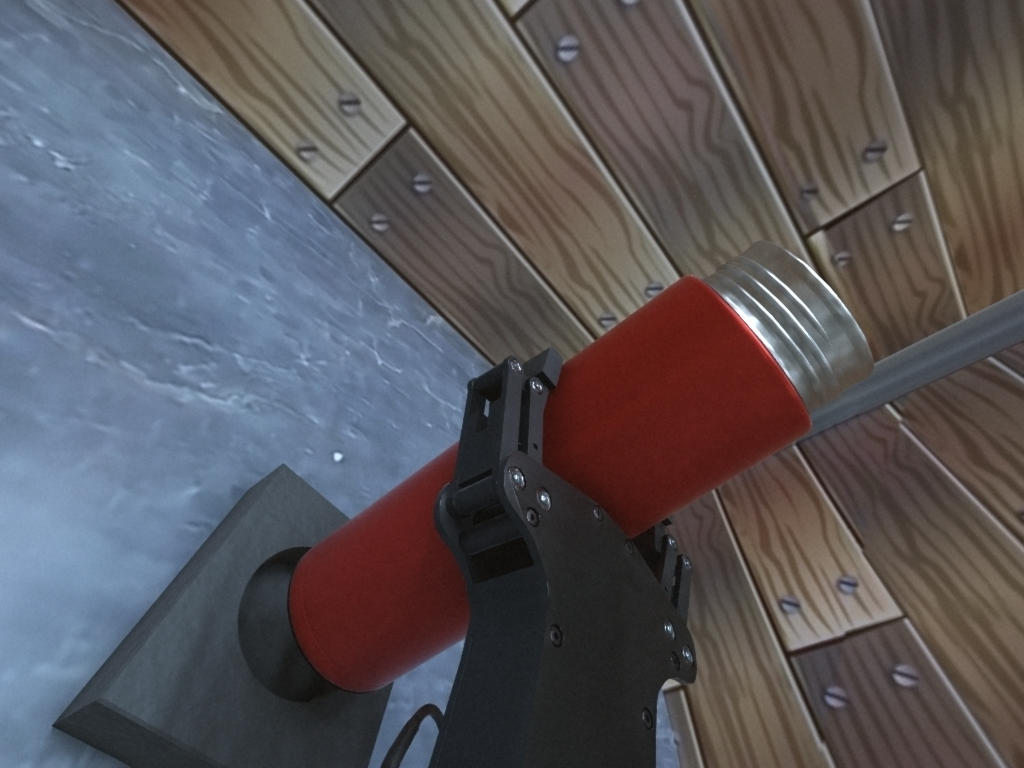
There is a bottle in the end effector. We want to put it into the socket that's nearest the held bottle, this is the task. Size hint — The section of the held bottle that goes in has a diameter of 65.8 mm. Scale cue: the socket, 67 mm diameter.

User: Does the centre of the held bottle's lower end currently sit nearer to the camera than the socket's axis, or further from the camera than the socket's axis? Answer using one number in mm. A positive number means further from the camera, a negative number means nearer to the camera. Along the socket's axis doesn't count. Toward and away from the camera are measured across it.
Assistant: -0.2
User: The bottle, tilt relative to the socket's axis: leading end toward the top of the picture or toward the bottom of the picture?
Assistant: down
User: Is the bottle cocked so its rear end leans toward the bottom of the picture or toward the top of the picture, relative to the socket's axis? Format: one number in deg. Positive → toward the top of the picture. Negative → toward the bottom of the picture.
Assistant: +5
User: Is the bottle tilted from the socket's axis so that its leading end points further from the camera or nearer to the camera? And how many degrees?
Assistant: nearer, 7°
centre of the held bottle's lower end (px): [351, 612]
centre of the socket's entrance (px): [310, 617]
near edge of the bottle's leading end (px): [294, 642]
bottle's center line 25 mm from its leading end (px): [392, 584]
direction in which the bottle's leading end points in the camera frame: [-0.78, 0.58, 0.24]
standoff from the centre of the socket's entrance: 25.8 mm
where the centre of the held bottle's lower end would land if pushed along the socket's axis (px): [314, 631]
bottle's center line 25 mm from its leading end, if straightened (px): [390, 592]
